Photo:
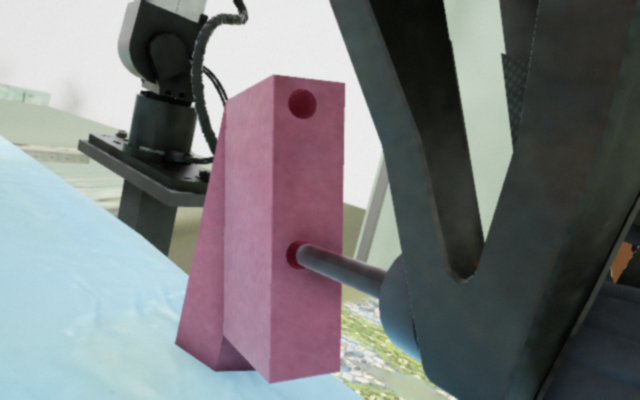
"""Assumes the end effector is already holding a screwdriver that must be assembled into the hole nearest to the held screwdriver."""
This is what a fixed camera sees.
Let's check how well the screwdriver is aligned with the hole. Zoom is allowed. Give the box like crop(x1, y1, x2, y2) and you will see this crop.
crop(270, 210, 370, 310)
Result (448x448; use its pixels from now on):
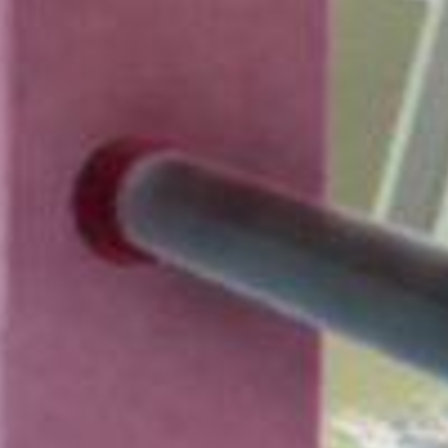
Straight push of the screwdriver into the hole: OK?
Yes. It's lined up and straight, so push it straight in.
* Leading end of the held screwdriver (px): (153, 198)
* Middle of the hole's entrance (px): (136, 200)
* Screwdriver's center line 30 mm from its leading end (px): (382, 291)
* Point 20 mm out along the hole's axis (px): (281, 248)
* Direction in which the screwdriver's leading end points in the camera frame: [-0.41, -0.06, 0.91]
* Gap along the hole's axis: 2.1 mm
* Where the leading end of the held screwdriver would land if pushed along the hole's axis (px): (139, 193)
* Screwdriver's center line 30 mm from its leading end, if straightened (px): (395, 276)
